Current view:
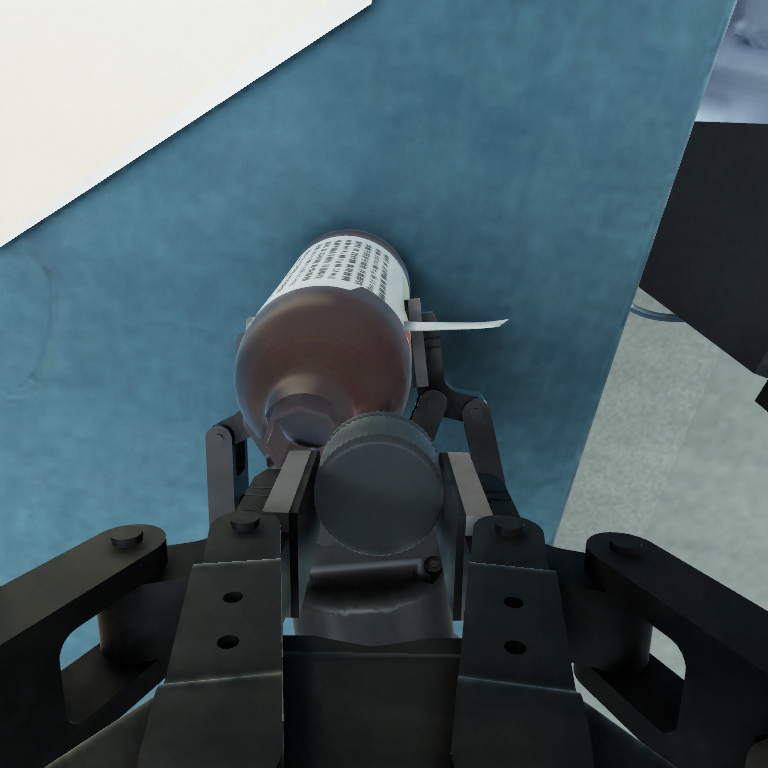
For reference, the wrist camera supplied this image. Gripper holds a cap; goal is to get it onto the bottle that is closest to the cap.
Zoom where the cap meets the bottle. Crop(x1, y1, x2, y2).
crop(100, 180, 560, 640)
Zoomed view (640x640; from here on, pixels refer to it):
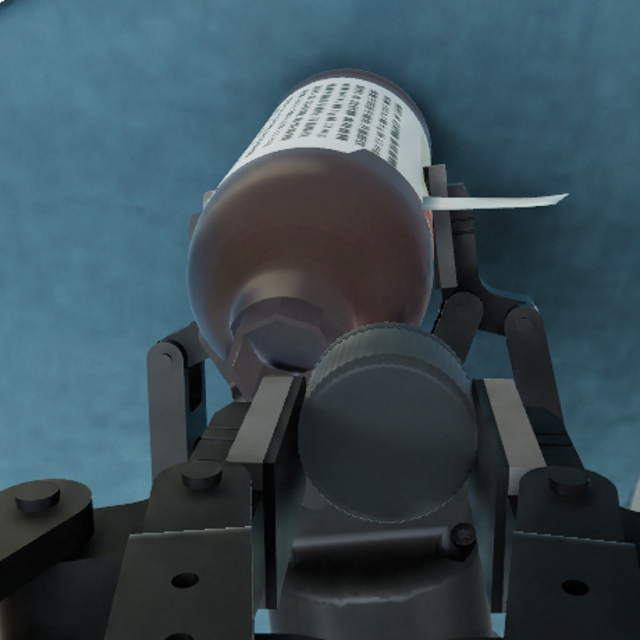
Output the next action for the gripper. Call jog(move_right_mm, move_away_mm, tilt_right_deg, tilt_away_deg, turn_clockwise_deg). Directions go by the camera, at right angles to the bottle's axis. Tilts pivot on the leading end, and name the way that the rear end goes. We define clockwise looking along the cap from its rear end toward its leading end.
jog(-21.7, 12.6, 1, 9, 0)
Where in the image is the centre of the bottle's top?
(282, 365)
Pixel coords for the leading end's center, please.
(389, 400)
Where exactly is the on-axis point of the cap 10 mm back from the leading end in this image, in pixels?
(388, 421)
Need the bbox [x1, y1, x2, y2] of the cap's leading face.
[307, 321, 472, 476]
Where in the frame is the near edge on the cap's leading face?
(405, 322)
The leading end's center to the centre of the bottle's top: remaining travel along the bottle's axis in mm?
28.0 mm
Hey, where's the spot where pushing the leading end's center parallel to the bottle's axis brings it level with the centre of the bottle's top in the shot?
(394, 332)
